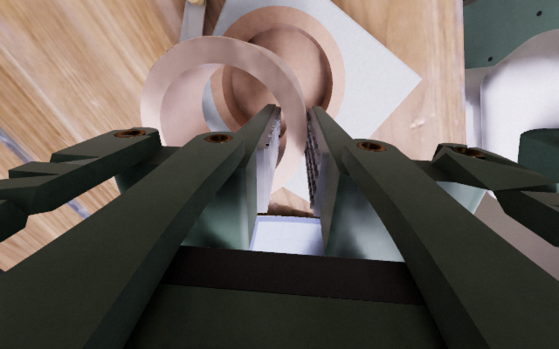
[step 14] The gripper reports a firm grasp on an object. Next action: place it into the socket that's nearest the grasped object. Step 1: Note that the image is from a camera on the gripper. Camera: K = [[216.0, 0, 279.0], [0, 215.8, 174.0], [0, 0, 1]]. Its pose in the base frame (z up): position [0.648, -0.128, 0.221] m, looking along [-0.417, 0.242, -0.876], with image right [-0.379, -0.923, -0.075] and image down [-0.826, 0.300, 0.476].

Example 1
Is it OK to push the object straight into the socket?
Not yet. Shift the object 18.8 mm to the right and 11.1 mm toward the top of the picture. Then slide it straight in.
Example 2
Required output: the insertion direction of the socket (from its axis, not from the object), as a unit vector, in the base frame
[0.00, 0.00, -1.00]
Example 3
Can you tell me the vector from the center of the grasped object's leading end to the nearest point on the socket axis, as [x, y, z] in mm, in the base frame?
[3.1, -21.6, 0.0]
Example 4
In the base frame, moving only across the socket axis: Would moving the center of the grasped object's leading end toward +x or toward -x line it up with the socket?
+x
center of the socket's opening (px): (276, 89)
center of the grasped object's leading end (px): (245, 111)
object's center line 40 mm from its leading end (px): (229, 128)
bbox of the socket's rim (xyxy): [222, 22, 332, 141]
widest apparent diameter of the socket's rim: 119 px
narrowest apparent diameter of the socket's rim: 110 px
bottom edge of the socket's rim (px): (276, 142)
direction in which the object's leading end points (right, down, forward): [0.08, -0.48, 0.88]
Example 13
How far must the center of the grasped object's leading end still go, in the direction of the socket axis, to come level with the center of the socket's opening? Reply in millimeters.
Hard to tell when looking along the axis: roughly 10 to 28 mm. A side view would settle it.
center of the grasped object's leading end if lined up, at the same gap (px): (273, 94)
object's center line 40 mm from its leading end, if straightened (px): (229, 128)
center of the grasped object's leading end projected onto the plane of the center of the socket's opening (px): (252, 104)
